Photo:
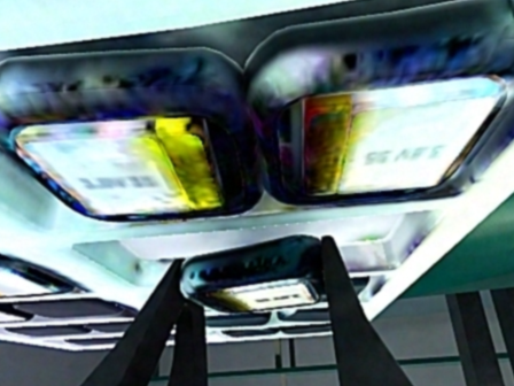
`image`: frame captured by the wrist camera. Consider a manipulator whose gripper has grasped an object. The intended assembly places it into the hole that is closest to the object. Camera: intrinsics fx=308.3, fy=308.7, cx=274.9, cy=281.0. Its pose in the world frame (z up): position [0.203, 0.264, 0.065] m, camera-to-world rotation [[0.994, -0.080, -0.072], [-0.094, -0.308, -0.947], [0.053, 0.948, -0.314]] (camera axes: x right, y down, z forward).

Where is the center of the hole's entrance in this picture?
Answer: (257, 259)

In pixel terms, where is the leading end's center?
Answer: (258, 263)

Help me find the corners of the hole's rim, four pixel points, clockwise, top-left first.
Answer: (60, 245), (447, 209), (398, 269), (140, 289)

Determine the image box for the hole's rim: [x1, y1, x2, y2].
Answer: [60, 209, 447, 289]

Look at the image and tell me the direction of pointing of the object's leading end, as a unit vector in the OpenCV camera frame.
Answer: [-0.05, -0.94, 0.32]

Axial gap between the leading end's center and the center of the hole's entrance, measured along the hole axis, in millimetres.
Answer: 3.3 mm

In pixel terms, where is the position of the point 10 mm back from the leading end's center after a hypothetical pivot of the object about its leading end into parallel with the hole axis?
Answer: (259, 290)

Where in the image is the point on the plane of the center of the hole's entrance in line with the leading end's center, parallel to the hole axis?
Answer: (258, 255)

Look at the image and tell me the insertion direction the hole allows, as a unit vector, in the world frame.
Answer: [0.00, 0.00, -1.00]

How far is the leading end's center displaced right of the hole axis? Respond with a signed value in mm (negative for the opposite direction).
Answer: 0.4

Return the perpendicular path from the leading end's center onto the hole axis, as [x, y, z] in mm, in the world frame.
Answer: [-0.9, -3.6, 0.0]

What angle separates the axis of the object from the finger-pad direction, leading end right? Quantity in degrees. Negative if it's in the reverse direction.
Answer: -0.3

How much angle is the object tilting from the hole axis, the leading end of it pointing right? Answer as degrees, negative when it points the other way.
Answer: 0.0

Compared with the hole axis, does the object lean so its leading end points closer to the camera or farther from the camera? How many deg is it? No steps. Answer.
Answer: farther, 0.6°

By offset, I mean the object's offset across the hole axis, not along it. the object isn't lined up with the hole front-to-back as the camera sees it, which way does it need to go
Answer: back, away from the camera

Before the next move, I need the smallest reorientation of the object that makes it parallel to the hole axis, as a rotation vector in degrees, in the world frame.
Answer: [1, 0, 0]
